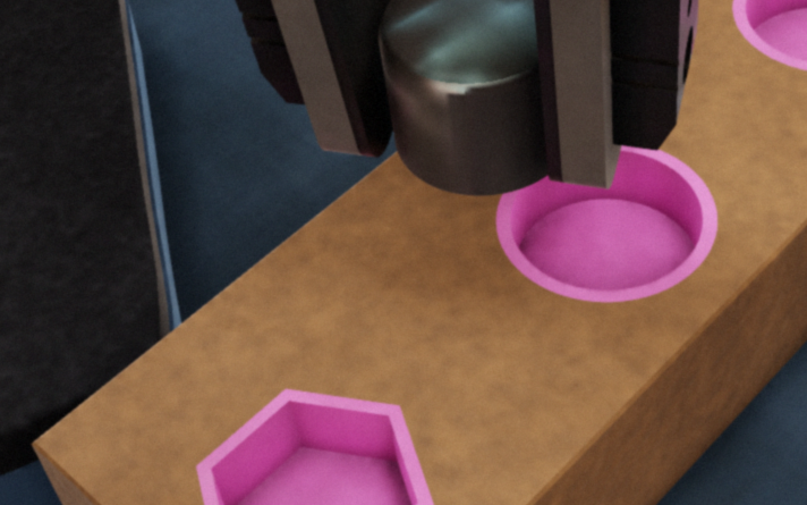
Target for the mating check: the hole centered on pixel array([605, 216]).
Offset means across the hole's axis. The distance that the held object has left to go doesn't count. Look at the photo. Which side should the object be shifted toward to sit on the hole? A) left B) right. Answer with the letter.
B
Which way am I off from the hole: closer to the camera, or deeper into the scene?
Closer to the camera.
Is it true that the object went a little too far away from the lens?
No
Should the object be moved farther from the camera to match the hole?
Yes
